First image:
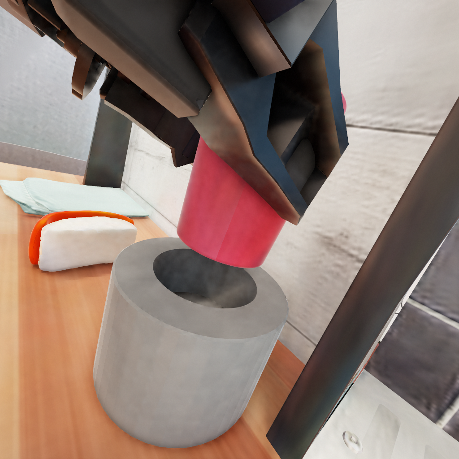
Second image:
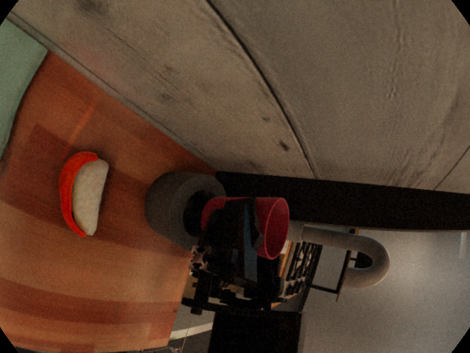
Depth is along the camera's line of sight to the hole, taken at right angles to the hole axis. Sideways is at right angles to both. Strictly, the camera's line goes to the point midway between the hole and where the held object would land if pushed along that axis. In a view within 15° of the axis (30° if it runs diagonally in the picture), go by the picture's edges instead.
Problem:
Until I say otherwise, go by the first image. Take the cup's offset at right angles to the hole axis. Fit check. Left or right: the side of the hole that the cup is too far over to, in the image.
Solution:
Right
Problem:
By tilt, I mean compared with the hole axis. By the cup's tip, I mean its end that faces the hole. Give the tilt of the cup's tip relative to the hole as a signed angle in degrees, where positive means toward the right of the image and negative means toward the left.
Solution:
-3.1°
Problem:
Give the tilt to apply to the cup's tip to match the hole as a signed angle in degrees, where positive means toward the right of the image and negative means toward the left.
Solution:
+3.1°
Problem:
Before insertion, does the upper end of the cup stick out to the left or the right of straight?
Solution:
right
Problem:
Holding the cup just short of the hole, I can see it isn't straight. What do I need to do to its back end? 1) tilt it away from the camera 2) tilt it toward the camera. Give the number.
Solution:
2
